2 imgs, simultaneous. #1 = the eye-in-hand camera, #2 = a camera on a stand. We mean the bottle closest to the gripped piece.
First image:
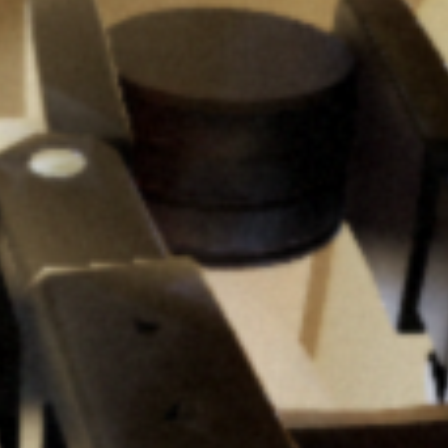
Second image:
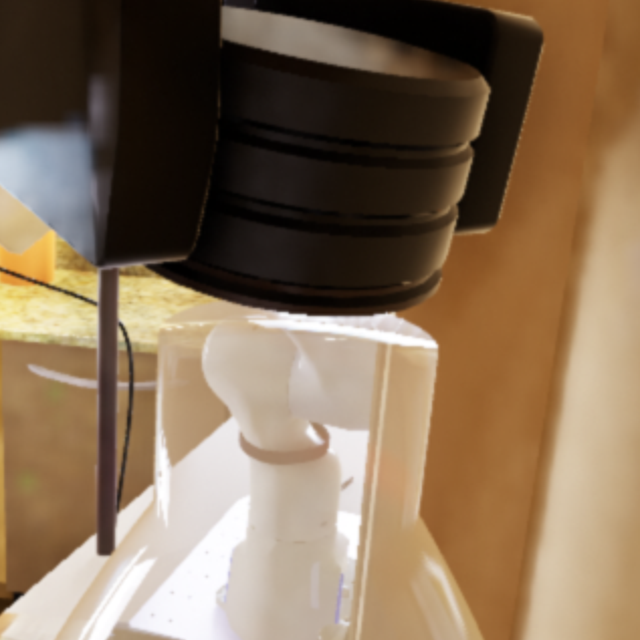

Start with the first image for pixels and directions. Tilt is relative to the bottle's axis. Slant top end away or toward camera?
toward
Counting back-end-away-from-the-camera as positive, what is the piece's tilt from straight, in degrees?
10 degrees
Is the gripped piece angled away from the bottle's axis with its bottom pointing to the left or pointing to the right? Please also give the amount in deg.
Right, 2°
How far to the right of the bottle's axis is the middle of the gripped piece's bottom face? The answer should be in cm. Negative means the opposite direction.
+0.04
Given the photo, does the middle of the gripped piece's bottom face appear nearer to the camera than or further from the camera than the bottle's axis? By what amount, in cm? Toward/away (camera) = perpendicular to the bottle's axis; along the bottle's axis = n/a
Nearer, 0.42 cm
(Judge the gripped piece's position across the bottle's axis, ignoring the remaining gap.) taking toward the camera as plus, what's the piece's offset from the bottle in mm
+4.2 mm
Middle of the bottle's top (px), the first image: (206, 236)
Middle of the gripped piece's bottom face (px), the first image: (213, 207)
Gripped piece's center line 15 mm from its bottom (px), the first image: (222, 83)
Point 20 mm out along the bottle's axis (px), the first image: (221, 93)
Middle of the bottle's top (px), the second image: (300, 335)
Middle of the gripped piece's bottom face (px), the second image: (282, 245)
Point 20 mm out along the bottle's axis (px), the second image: (317, 111)
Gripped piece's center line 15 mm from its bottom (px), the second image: (311, 84)
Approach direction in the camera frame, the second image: [-0.09, 0.96, 0.25]
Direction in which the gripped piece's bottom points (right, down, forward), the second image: [-0.20, 0.90, 0.38]
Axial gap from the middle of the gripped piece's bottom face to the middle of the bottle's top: 0.74 cm
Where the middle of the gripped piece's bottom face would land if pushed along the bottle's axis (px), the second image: (277, 322)
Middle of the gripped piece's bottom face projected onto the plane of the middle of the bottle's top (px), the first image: (207, 258)
